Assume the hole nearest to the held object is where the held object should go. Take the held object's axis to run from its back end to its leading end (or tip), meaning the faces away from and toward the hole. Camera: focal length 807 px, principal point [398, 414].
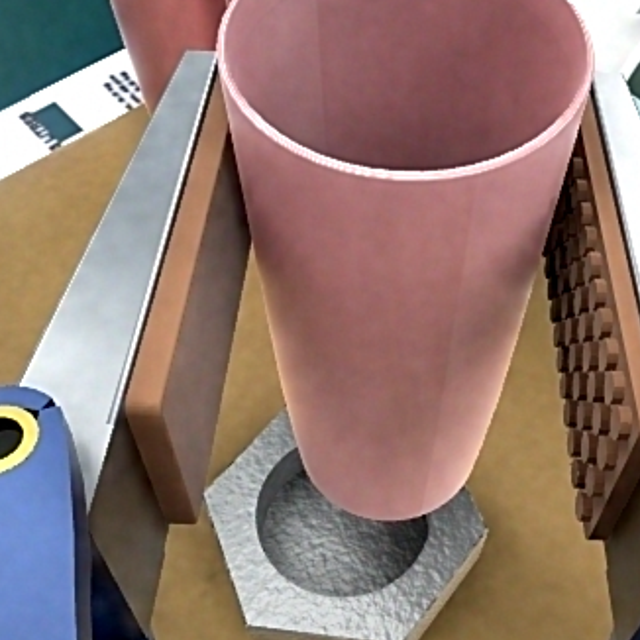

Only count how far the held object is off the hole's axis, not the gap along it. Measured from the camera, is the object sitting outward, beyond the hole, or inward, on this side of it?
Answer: Outward
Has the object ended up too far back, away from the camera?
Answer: Yes
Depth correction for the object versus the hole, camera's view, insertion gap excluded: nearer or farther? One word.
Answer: nearer
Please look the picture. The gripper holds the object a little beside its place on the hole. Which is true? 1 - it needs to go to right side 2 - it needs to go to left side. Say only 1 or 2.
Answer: 2
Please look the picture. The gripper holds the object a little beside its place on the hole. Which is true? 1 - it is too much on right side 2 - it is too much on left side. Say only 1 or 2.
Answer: 1
